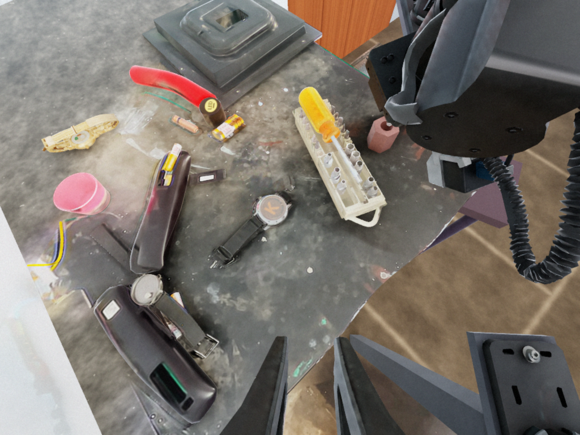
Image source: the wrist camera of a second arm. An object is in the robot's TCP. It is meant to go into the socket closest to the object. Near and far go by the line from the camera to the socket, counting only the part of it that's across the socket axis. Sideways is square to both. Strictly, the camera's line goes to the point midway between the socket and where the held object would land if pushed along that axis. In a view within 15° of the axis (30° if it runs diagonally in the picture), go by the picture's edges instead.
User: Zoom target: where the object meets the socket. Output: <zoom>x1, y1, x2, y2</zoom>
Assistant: <zoom>330, 70, 430, 170</zoom>
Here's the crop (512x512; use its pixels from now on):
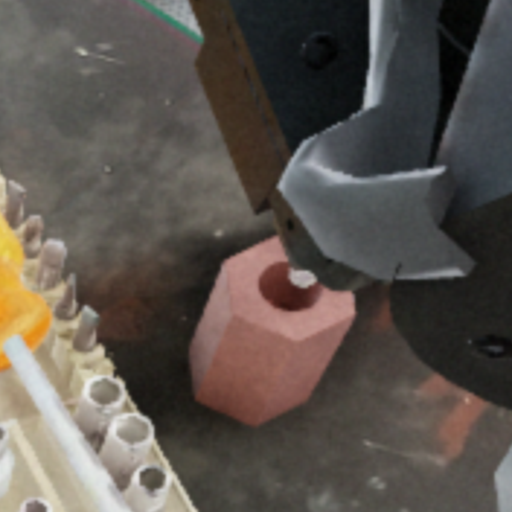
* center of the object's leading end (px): (302, 275)
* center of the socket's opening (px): (290, 286)
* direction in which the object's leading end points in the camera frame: [0.03, 0.07, 1.00]
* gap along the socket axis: 8.0 mm
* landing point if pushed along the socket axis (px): (291, 297)
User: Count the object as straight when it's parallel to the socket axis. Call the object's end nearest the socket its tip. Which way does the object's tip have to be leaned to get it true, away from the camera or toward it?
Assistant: Toward
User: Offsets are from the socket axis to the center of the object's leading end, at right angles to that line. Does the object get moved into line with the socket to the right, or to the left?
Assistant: left
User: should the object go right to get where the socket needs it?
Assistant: no
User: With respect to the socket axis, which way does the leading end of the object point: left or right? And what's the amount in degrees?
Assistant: left, 8.5 degrees
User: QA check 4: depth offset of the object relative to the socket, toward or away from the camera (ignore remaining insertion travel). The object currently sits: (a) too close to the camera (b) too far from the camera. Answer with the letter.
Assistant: a
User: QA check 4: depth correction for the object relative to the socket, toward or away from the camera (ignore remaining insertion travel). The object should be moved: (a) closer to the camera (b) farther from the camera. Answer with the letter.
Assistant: b
